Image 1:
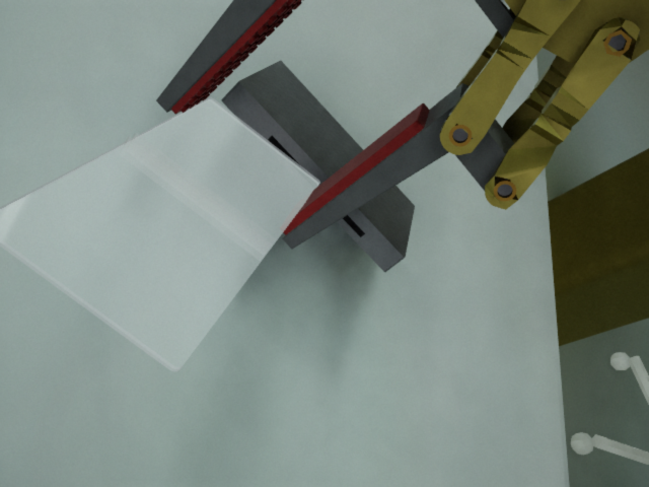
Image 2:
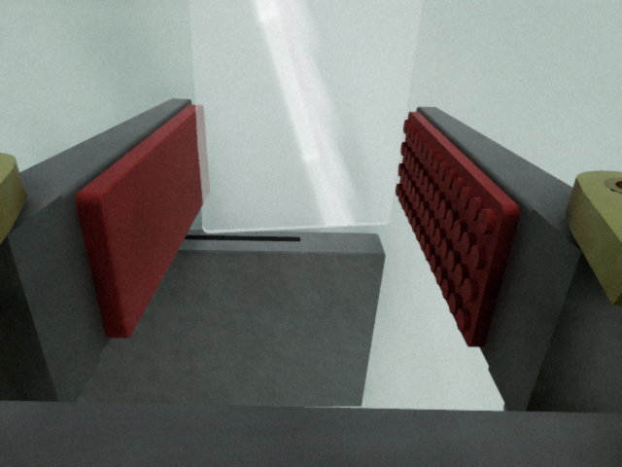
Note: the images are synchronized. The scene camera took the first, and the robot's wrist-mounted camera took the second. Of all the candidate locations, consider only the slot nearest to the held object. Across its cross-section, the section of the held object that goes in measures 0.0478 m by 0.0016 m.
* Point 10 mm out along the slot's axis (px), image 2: (199, 201)
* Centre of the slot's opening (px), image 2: (203, 237)
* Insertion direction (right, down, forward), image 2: [-0.05, 0.86, 0.50]
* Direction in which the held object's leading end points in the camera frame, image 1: [0.24, -0.42, 0.88]
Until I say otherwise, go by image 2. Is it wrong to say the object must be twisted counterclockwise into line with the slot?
Yes
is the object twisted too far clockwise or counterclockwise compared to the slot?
counterclockwise
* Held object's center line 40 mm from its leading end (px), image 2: (309, 57)
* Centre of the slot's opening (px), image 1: (317, 187)
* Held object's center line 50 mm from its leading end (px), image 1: (206, 190)
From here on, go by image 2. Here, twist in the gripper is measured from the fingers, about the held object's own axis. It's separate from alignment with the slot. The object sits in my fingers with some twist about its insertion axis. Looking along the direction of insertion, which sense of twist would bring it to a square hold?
Clockwise
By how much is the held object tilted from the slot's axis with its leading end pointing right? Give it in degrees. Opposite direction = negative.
-1
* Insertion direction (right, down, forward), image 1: [0.19, -0.39, 0.90]
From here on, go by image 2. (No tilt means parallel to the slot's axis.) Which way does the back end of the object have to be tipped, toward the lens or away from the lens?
Toward the lens
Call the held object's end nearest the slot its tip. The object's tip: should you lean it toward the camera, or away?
away
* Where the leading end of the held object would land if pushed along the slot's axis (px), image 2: (300, 237)
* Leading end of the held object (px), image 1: (265, 141)
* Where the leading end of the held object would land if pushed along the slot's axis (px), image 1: (267, 139)
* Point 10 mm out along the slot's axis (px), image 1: (311, 196)
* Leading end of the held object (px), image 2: (300, 227)
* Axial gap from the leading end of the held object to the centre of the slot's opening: 3 mm
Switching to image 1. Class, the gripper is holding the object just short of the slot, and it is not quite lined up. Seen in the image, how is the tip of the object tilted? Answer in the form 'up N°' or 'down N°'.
up 2°
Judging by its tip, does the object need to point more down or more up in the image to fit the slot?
down
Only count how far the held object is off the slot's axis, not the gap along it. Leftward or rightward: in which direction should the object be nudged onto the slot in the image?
Rightward
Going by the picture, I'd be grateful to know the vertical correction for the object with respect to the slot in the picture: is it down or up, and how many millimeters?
Down, 17 mm
